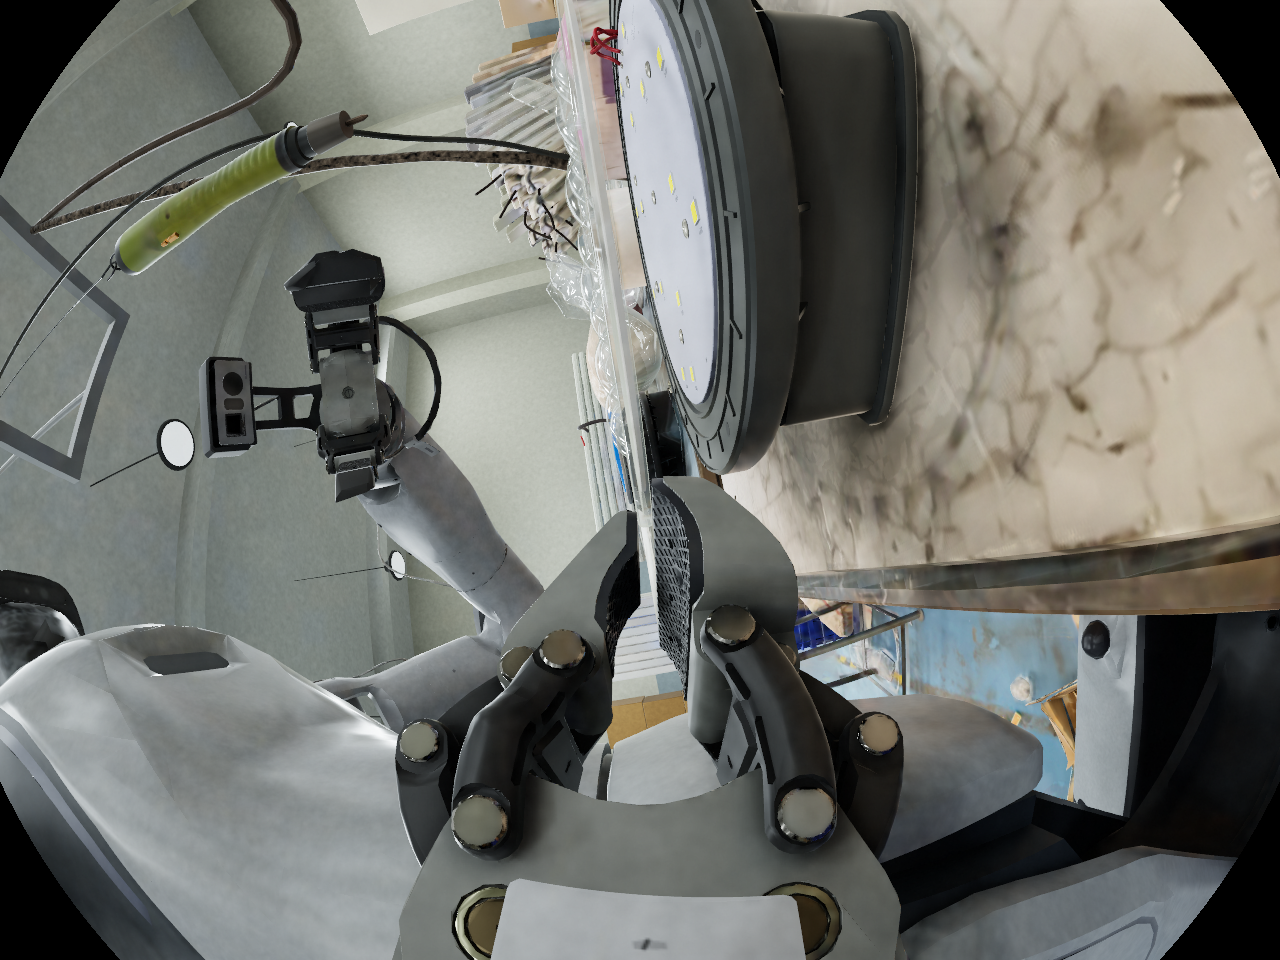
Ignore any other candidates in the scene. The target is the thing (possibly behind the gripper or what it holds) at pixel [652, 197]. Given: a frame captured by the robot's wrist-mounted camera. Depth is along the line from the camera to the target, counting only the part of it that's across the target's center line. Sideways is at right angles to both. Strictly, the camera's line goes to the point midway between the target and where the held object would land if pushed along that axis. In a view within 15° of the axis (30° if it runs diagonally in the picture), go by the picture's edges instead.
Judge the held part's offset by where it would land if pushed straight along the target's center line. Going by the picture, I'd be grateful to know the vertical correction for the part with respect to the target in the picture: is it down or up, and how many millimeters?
Up, 14.6 mm
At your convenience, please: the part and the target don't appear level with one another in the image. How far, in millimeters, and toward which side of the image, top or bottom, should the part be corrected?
Toward the top, 14.6 mm
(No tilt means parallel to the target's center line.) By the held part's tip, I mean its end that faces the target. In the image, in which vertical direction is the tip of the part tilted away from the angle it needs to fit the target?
Down
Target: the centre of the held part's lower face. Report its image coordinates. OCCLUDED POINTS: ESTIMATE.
(606, 244)
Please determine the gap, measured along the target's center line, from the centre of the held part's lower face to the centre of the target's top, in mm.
19.5
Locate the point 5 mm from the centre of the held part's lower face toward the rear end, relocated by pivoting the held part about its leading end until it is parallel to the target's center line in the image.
(592, 247)
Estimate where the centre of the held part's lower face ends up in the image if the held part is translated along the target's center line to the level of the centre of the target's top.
(659, 236)
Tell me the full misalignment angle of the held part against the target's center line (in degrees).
2
